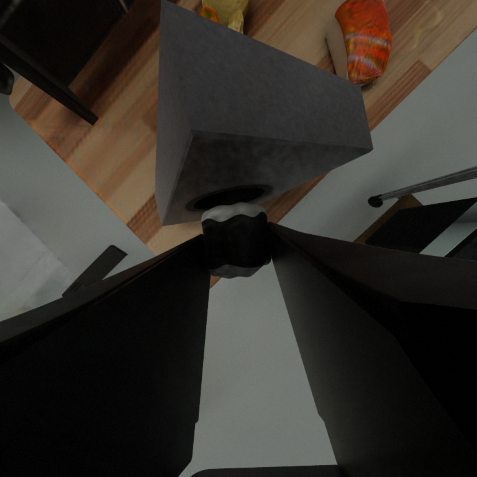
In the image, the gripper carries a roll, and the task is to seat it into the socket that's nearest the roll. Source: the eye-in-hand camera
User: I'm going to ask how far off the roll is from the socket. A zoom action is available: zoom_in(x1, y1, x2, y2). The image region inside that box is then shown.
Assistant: zoom_in(160, 180, 290, 310)
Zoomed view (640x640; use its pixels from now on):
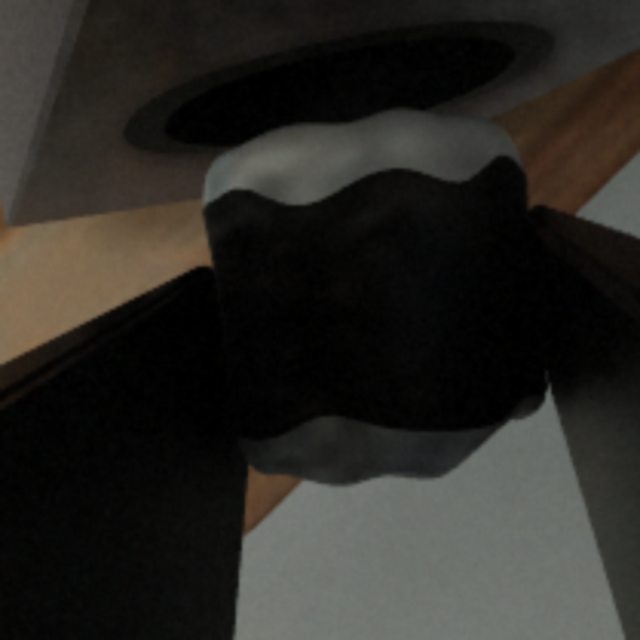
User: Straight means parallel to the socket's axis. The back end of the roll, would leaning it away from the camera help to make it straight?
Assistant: Yes
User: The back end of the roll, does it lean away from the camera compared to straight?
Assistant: No
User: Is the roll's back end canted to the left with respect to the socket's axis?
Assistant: yes
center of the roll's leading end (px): (356, 145)
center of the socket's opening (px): (340, 99)
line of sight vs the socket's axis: 78°
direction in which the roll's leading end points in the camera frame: [-0.12, -0.99, 0.08]
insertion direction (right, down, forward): [-0.22, -0.98, -0.02]
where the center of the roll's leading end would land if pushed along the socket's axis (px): (345, 96)
